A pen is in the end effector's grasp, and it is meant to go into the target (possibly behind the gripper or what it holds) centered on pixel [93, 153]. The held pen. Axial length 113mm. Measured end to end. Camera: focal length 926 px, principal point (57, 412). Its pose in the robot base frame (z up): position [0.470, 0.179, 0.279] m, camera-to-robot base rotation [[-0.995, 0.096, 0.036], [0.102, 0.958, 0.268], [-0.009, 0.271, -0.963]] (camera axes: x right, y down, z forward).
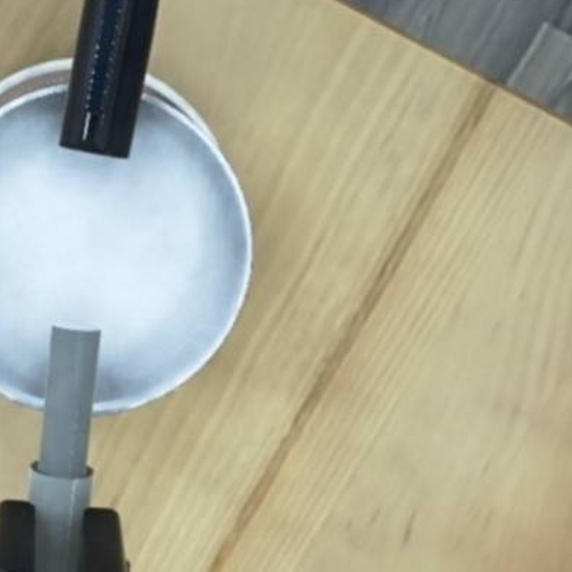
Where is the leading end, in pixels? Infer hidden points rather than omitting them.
(76, 326)

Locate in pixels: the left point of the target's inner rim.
(63, 148)

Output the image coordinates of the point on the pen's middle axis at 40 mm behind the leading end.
(55, 536)

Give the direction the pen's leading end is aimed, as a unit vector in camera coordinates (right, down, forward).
[0.10, -0.97, -0.24]

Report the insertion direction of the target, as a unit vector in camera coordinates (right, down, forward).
[0.18, -0.95, -0.26]

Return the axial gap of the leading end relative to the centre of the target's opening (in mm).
29.7 mm

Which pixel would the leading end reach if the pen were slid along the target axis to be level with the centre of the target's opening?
(108, 156)

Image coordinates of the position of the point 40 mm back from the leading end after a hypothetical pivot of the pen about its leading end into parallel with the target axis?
(37, 531)

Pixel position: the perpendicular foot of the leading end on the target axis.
(62, 321)

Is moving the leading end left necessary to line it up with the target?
Yes

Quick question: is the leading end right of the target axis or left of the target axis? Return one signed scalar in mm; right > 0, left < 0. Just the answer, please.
+2.7

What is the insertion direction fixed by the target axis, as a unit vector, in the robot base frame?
[-0.28, -0.96, 0.00]

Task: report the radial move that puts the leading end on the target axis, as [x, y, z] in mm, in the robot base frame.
[2.5, -0.7, -2.1]

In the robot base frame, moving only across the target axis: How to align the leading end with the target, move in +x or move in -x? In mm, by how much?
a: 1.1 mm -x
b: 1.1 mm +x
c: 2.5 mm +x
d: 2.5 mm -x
c

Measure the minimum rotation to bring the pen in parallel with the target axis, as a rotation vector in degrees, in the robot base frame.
[-2, 1, -5]

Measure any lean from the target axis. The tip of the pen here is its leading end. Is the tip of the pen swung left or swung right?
It's swung left.

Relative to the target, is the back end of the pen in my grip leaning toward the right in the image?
Yes

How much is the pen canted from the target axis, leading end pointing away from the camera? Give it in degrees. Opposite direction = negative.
+2

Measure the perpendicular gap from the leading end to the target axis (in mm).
3.4 mm
